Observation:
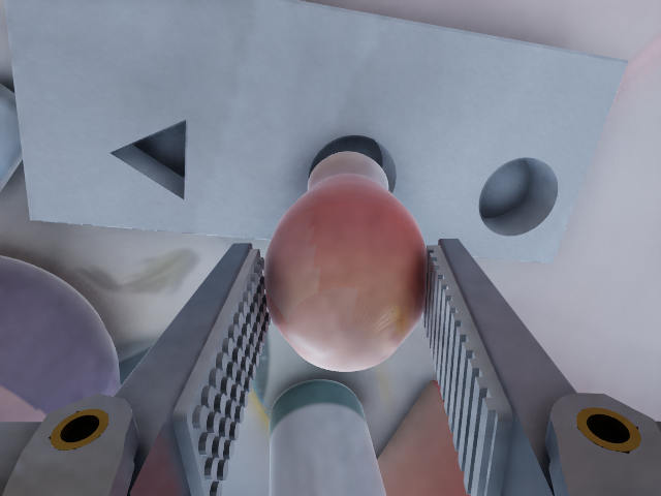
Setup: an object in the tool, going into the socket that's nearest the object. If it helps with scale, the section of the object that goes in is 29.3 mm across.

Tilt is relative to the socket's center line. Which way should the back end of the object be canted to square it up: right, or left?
It should be canted right.
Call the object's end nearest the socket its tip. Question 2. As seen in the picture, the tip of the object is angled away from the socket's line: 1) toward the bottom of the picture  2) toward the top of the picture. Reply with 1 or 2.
2
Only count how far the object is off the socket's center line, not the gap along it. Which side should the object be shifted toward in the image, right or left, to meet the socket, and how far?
Right, 3 mm
